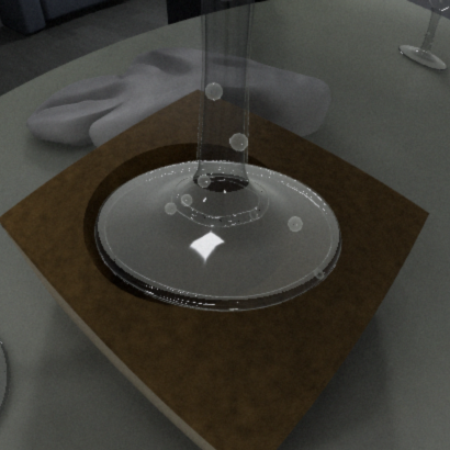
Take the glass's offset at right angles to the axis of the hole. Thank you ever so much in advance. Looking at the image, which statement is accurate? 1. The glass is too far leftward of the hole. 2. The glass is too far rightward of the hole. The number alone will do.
2
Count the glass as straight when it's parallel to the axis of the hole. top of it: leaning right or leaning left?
right
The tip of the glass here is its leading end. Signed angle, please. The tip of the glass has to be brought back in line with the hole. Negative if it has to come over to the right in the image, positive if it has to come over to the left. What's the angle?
-3°
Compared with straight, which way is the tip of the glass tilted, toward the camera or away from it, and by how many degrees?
Toward the camera, 16°
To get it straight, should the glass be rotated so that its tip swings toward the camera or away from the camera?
Away from the camera
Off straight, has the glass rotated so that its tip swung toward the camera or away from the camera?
Toward the camera
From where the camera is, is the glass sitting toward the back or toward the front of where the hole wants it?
front
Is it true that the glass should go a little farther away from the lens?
Yes
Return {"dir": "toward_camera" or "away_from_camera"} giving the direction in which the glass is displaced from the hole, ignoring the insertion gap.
{"dir": "toward_camera"}
